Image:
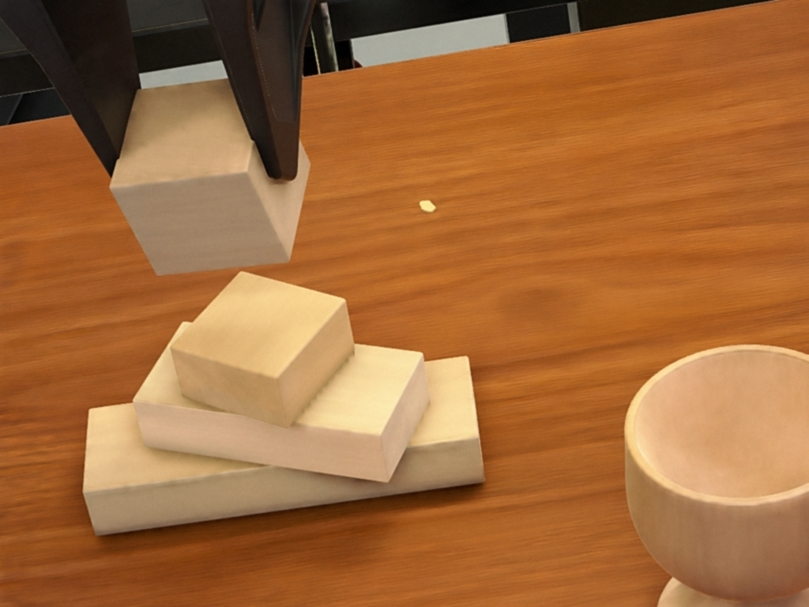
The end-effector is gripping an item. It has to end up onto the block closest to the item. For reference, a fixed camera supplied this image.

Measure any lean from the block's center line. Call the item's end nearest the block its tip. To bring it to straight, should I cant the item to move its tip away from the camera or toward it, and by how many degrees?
Tip toward the camera, 7°
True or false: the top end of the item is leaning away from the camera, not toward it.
False
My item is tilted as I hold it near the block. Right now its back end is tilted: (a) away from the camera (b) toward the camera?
b
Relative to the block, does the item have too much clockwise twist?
No.
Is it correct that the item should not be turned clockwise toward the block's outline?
No
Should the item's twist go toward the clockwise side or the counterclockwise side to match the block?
clockwise
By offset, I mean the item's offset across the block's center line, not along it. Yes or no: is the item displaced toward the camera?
Yes
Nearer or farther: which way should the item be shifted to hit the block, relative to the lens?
Farther
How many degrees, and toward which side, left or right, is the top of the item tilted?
10 degrees, left
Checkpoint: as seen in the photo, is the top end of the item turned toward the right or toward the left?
left
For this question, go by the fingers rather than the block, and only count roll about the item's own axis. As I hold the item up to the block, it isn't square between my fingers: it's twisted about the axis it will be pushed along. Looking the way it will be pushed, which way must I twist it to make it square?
Counterclockwise
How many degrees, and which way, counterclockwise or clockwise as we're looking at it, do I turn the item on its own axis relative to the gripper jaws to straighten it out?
2 degrees counterclockwise
